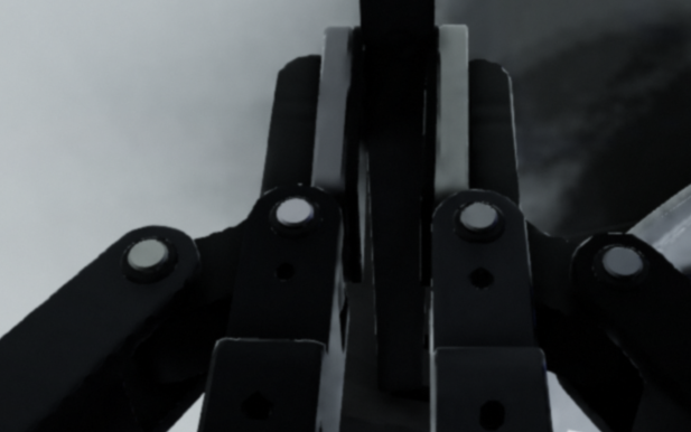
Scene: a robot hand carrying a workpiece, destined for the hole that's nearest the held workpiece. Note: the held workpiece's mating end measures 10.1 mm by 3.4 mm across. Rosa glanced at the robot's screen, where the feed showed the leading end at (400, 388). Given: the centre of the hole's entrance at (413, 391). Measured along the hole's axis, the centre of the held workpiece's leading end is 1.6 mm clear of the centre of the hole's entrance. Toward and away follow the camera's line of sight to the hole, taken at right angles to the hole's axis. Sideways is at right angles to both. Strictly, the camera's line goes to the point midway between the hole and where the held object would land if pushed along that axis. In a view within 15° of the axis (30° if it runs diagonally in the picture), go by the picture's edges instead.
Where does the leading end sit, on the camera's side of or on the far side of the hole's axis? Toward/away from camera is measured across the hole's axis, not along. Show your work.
Leading end at (400, 388), hole at (413, 391)
Gap along the axis ≈ 1.6 mm
Pushed straight in, it lands at (398, 392)
Its miss has a component of 7.3 px towards the camera
Scale that way ≈ 3.72 px/mm
Offset = 7.3 / 3.72 = 2.0 mm
Answer: Camera's side

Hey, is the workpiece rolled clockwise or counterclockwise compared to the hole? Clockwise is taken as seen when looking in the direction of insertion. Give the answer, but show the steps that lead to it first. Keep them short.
Across its leading end, its midline runs from (378, 390) to (421, 386)
Matched to the hole, that would run from (378, 387) to (421, 389)
So it's rolled about 8° counterclockwise
Answer: Counterclockwise

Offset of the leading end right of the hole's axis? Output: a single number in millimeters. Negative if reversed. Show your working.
Leading end at (400, 388), hole at (413, 391)
Gap along the axis ≈ 1.6 mm
Pushed straight in, it lands at (398, 392)
Its miss has a component of 13.9 px left
Scale that way ≈ 4.42 px/mm
Offset = 13.9 / 4.42 = 3.1 mm
Answer: -3.1

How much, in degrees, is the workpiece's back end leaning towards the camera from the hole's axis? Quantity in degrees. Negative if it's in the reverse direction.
6

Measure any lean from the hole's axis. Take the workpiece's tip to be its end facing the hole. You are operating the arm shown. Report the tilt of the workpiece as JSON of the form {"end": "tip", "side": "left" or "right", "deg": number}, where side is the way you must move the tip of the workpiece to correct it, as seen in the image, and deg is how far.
{"end": "tip", "side": "left", "deg": 14}

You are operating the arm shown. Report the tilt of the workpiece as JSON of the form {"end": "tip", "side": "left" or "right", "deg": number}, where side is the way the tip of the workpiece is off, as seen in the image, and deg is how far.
{"end": "tip", "side": "right", "deg": 14}

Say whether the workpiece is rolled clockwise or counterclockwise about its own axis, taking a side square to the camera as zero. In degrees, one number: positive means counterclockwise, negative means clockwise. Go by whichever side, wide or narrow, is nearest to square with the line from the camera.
5

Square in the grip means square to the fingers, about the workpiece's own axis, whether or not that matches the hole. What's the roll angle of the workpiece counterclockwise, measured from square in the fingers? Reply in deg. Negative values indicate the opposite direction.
6
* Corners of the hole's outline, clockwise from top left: (391, 379), (436, 388), (436, 404), (390, 395)
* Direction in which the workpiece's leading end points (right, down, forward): [0.00, 0.75, 0.67]
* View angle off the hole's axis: 35 degrees
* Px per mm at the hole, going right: 4.4
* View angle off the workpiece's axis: 32 degrees
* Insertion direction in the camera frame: [-0.26, 0.73, 0.64]
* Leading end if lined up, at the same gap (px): (415, 388)
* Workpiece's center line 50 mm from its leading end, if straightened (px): (465, 251)
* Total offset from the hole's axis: 3.7 mm
